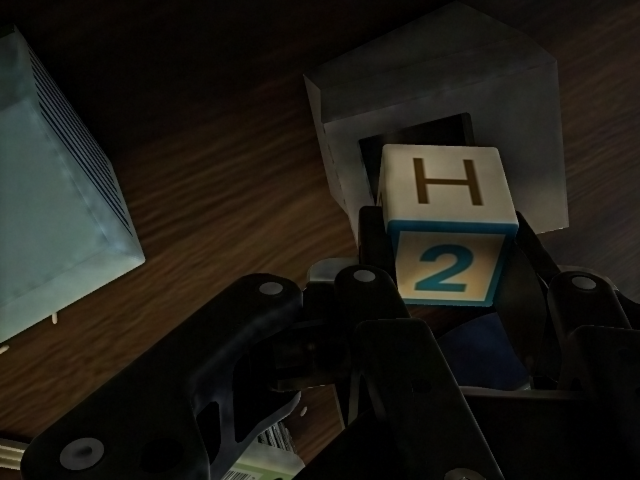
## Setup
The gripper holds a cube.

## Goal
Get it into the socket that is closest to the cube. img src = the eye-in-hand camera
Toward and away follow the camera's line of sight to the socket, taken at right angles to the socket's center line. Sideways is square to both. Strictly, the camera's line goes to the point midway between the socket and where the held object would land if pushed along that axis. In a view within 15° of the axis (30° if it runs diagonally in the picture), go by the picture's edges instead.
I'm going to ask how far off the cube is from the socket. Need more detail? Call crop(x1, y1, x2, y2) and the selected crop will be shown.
crop(320, 20, 610, 310)
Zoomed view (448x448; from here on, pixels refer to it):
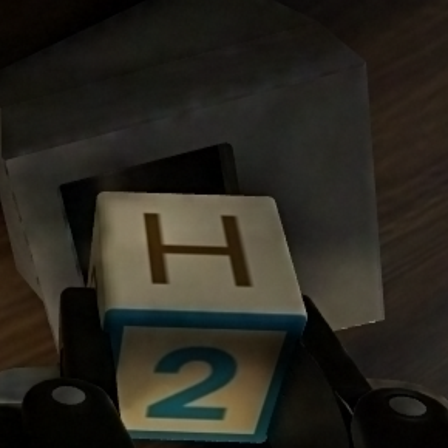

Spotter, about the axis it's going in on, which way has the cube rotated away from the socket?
Clockwise

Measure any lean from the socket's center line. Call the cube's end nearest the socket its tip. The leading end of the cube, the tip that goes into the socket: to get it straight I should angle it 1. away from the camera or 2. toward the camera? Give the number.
1

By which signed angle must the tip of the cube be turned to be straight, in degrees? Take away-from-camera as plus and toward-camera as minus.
+12°

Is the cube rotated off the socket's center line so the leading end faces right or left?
Right

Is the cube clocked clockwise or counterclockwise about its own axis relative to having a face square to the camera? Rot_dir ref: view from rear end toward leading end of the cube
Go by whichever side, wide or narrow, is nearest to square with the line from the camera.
Clockwise

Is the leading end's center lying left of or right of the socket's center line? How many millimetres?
Right, 1.6 mm

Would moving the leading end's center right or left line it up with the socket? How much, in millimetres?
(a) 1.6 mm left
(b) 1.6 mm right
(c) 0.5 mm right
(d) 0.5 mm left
a
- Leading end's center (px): (173, 258)
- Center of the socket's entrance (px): (158, 242)
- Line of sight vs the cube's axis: 41 degrees
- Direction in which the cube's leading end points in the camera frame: [0.03, -0.71, 0.70]

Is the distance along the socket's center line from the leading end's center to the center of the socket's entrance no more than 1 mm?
No
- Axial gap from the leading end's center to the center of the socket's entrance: 8.1 mm
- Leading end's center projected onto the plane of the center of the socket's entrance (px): (166, 239)
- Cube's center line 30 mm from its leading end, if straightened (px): (204, 346)
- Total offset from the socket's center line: 1.6 mm
